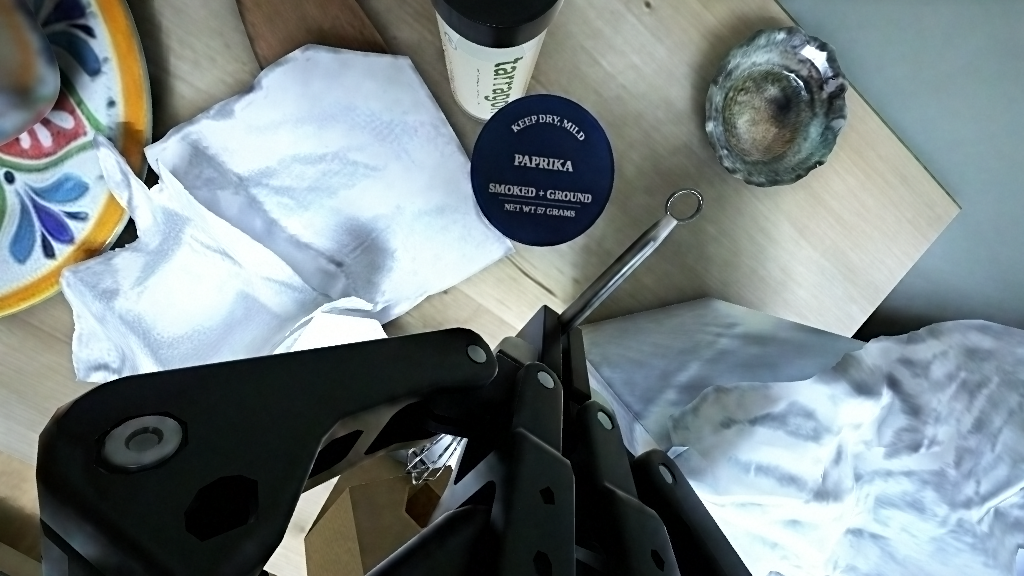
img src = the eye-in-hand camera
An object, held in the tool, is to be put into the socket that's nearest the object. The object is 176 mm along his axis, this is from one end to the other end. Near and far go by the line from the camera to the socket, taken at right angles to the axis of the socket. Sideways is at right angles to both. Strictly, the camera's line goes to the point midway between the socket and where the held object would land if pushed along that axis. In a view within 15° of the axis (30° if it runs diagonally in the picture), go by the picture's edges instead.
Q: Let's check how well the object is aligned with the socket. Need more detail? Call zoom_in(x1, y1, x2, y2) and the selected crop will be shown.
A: zoom_in(320, 400, 490, 570)
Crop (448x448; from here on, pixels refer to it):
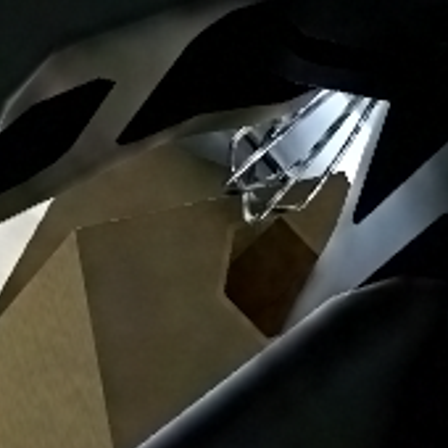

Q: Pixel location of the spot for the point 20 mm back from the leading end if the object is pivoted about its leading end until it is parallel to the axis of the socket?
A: (301,134)

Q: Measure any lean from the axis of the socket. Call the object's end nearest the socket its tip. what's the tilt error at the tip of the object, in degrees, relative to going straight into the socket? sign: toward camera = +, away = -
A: -9°

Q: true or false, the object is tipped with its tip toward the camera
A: false

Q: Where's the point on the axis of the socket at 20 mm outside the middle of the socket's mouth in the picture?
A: (334,215)

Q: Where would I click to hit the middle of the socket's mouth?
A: (275,274)

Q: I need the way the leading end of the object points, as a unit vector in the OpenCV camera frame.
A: [-0.58, 0.69, 0.44]

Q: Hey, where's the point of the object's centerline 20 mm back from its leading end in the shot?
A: (293,146)

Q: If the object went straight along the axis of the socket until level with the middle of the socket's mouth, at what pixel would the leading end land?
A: (231,208)

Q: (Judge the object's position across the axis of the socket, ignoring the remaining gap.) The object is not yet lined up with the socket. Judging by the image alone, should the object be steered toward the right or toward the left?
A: Toward the right

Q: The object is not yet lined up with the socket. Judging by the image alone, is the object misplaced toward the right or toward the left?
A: Toward the left

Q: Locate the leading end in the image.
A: (244,194)

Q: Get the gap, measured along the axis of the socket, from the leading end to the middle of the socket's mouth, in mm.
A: 5

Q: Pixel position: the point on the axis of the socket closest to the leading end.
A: (288,261)

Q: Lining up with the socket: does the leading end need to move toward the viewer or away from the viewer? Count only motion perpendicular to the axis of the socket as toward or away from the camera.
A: toward

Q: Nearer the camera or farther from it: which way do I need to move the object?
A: Nearer the camera.
